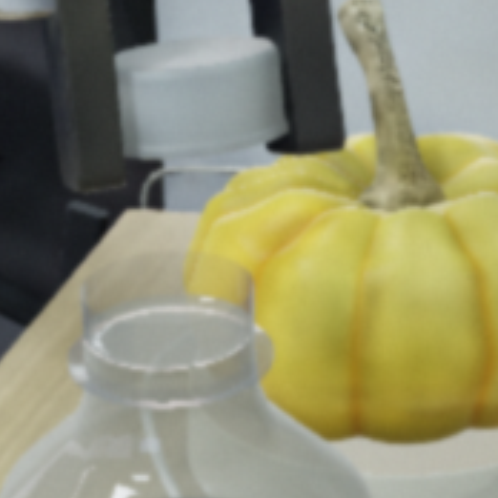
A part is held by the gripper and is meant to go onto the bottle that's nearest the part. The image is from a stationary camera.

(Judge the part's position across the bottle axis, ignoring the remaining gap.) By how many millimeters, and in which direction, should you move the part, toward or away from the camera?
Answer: 20 mm toward the camera
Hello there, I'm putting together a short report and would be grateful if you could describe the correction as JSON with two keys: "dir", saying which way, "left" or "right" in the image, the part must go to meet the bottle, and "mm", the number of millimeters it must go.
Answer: {"dir": "left", "mm": 5}
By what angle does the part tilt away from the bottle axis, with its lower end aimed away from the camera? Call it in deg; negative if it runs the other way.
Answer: -7
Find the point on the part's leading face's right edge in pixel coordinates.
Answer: x=293, y=123
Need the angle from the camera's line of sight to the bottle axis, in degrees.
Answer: 63°
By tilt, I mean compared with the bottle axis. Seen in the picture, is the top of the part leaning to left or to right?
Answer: left
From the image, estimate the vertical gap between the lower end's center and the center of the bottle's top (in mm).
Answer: 23 mm
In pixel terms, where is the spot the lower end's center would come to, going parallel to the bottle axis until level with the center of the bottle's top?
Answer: x=199, y=273
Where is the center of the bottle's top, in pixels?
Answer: x=168, y=330
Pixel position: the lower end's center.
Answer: x=194, y=134
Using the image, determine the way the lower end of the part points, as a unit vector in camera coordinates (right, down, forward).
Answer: [0.13, 0.92, 0.37]
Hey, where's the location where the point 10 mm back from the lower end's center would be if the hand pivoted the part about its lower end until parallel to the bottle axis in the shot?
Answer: x=192, y=70
